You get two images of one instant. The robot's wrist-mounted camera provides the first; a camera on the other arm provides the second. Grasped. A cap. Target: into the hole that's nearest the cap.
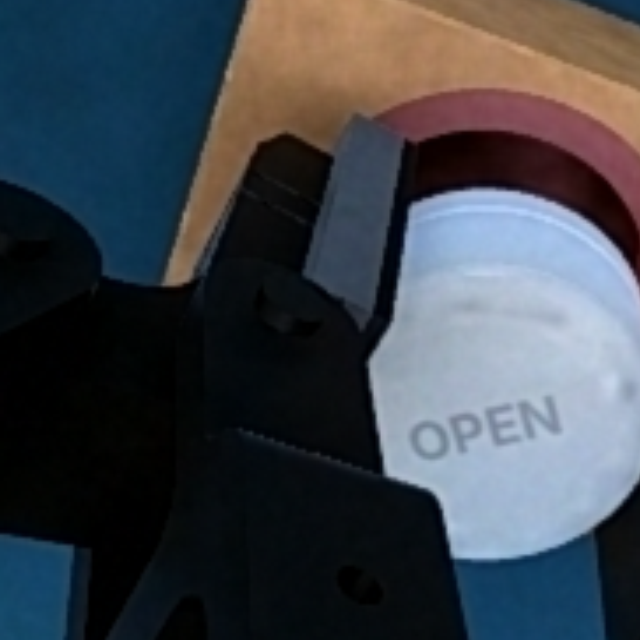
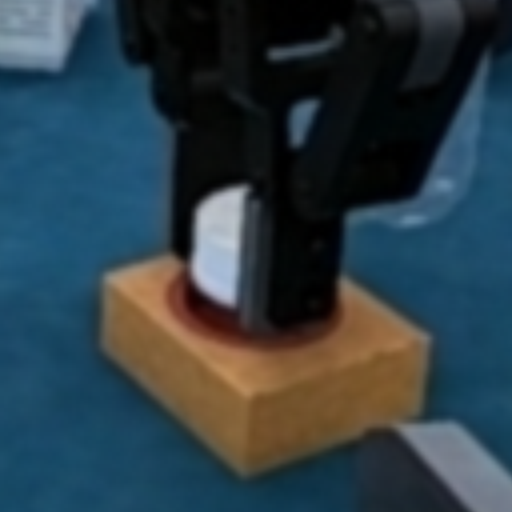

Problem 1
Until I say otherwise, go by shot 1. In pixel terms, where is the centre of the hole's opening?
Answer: (483, 283)

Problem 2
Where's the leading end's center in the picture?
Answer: (485, 337)

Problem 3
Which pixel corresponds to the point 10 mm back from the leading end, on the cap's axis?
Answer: (484, 388)

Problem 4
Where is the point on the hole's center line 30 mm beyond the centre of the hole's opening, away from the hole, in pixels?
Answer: (477, 445)

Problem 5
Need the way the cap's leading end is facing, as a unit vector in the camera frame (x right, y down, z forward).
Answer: [0.02, -0.52, 0.86]

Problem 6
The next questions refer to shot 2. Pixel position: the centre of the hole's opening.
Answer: (253, 301)

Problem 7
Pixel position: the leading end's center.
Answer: (261, 275)

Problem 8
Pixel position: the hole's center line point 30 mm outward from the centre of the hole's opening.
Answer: (261, 195)

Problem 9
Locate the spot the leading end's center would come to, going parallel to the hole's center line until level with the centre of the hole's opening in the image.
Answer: (259, 295)

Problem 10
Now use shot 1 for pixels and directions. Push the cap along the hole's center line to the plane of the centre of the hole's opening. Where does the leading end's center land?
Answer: (486, 309)

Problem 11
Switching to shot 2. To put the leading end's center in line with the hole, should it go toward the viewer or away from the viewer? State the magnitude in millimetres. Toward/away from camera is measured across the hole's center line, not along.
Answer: toward, 3 mm

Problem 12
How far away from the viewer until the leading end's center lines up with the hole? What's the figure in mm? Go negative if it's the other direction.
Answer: -3
